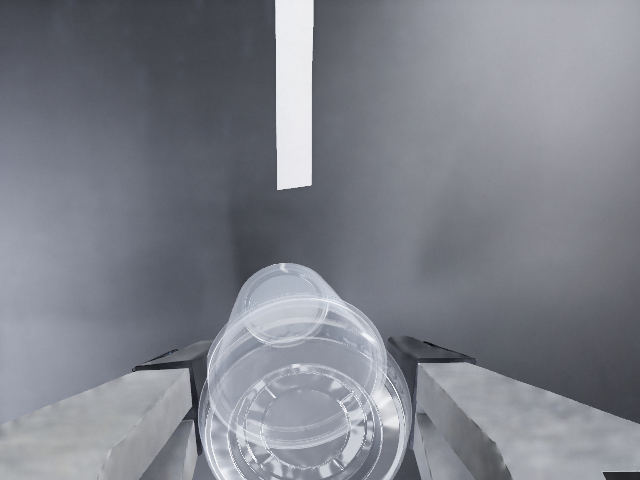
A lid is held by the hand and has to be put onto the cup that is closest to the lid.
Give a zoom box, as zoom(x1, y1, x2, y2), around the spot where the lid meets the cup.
zoom(150, 180, 450, 480)
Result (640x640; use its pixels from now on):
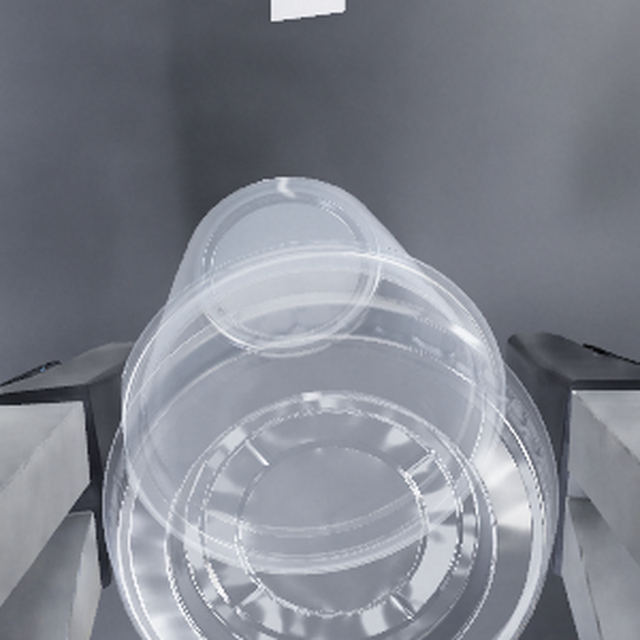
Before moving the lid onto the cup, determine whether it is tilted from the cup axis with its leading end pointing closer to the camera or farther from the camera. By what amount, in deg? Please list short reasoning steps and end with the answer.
Leading end at x=331, y=508
10 mm back along its center line: x=332, y=558
If it were straight, that would be at x=344, y=574
The difference has a component of 16.5 px closer to the camera
At about 8.15 px/mm, that's 16.5 / 8.15 = 2.0 mm
Its back end leans asin(2.0 / 10) = 12° that way, so its leading end points farther from the camera
Answer: 12 degrees farther
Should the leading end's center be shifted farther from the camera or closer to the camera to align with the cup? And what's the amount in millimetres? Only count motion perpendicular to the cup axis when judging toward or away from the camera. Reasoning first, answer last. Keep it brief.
Leading end at x=331, y=508, cup at x=315, y=421
Gap along the axis ≈ 11.8 mm
Pushed straight on, it lands at x=318, y=440
Its miss has a component of 18.9 px farther from the camera
Scale that way ≈ 7.47 px/mm
Offset = 18.9 / 7.47 = 2.5 mm
Answer: 2.5 mm closer
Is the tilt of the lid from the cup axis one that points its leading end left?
no
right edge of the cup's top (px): x=509, y=382
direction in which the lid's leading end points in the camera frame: [-0.03, -0.21, 0.98]
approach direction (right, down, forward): [-0.14, -0.39, 0.91]
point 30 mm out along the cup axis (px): x=352, y=615
